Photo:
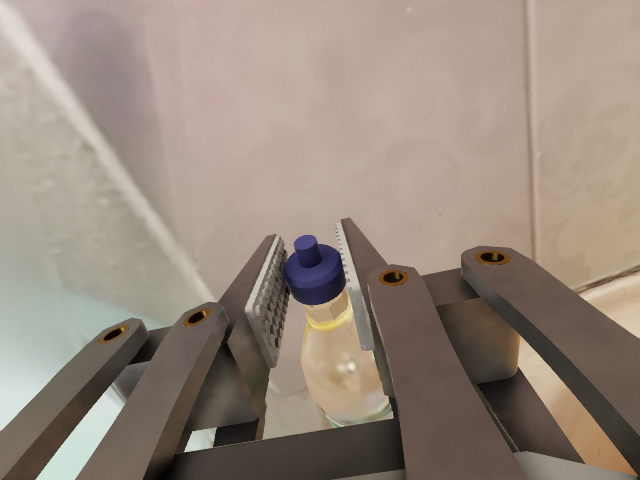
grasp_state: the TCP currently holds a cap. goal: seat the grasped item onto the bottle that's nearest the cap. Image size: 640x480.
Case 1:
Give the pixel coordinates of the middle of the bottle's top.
(322, 294)
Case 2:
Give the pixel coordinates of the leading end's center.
(317, 281)
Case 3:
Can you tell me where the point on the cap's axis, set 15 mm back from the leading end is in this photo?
(309, 255)
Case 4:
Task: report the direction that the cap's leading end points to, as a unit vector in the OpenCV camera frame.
[0.22, 0.78, 0.59]
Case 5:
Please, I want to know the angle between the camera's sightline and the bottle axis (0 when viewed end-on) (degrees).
56
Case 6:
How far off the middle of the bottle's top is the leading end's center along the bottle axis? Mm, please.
6.8 mm
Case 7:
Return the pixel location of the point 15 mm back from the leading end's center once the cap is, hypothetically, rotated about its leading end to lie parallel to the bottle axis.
(303, 252)
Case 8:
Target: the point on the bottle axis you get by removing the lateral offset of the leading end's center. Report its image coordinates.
(316, 282)
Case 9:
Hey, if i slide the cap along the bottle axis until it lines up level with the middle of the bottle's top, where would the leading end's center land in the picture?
(323, 293)
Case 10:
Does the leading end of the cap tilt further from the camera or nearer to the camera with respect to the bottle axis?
further
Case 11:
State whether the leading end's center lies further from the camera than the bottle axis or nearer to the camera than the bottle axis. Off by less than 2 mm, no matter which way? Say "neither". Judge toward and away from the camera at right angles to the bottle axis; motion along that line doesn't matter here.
neither
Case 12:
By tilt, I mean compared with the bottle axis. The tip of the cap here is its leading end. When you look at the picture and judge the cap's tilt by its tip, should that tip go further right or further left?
The tip should go further right.
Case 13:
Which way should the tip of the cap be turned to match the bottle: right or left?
Right
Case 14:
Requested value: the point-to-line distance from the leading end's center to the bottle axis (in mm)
0.7
